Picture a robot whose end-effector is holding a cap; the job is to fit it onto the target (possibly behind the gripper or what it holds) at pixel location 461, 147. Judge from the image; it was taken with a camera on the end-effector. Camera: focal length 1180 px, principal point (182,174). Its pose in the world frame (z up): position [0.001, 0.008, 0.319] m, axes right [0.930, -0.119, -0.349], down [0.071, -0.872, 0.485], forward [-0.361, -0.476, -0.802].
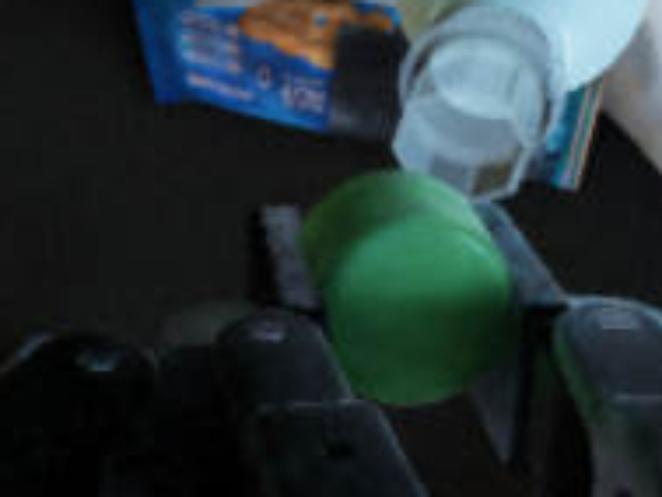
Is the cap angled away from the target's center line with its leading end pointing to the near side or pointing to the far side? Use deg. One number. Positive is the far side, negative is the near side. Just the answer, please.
17

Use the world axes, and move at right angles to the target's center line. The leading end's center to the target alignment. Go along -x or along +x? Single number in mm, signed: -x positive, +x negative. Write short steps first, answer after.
Move right ≈ 4.2 mm, along [0.95, -0.31, 0.00]
Move to the far side ≈ -5.7 mm, along [-0.31, -0.95, 0.00]
x: 4.2 × 0.95 + -5.7 × -0.31 = 5.8 mm
=> -5.8

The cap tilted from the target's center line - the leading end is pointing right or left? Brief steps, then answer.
Leading end at (388,260)
10 mm back along its center line: (402,291)
If it were straight, that would be at (372,303)
The difference has a component of 25.1 px right
At about 8.05 px/mm, that's 25.1 / 8.05 = 3.1 mm
Its rear end leans asin(3.1 / 10) = 18° that way, so its leading end points left
=> Left

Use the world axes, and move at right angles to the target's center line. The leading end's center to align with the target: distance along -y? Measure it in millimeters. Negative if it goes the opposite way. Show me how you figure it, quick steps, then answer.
Move right ≈ 4.2 mm, along [0.95, -0.31, 0.00]
Move to the far side ≈ -5.7 mm, along [-0.31, -0.95, 0.00]
y: 4.2 × -0.31 + -5.7 × -0.95 = 4.1 mm
=> -4.1

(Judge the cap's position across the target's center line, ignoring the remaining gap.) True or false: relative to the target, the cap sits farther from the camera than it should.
True

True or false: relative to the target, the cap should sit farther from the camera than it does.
False

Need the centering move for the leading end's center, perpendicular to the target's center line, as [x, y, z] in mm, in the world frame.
[5.7, 4.2, 0.0]

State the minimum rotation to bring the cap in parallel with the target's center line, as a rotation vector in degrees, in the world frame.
[10, -22, 0]

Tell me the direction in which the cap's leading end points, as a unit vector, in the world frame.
[-0.38, -0.16, -0.91]

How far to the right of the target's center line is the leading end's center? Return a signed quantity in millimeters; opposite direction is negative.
-4.2

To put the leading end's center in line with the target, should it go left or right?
Right

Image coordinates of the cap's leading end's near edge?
(411,170)

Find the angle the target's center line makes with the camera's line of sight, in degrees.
29

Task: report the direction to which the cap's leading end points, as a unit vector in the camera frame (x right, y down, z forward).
[-0.02, -0.32, 0.95]

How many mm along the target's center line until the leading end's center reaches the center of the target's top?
25.3 mm

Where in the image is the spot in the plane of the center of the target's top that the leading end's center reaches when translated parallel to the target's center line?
(423,169)

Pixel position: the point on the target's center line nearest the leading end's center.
(430,237)
